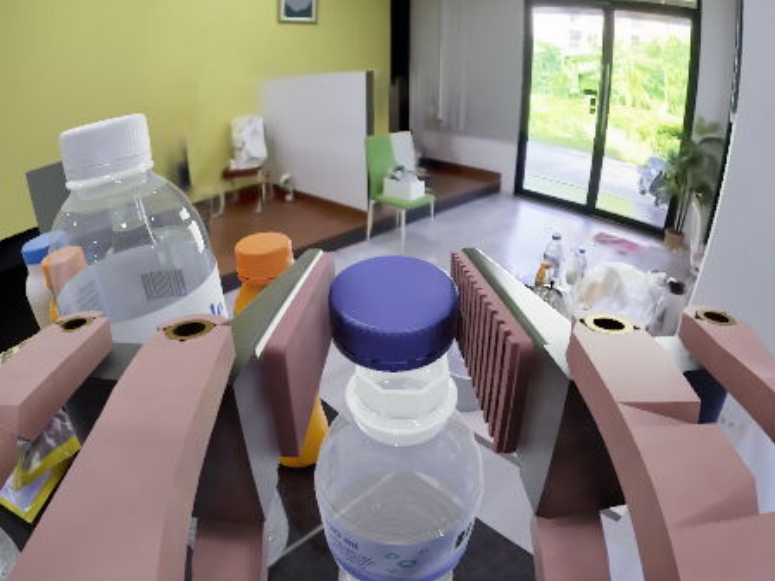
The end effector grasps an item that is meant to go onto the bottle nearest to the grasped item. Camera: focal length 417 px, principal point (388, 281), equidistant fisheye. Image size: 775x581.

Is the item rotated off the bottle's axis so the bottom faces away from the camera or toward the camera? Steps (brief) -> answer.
If it were straight, the item would be seen about 56° from end-on
It's seen about 48° from end-on
Its back end leans 56 - 48 = 8° toward the camera, so its bottom points away from the camera
Answer: away
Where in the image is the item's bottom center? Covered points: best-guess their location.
(393, 325)
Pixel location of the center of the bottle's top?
(402, 362)
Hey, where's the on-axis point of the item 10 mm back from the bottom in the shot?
(393, 294)
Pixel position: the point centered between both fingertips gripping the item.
(392, 287)
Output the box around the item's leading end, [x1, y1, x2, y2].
[330, 288, 455, 372]
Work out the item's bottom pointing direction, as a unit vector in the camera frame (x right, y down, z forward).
[0.01, 0.81, 0.58]
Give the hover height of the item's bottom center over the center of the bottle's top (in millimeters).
11.7 mm
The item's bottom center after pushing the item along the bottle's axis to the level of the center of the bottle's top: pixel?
(392, 362)
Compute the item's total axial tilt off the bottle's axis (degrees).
7°
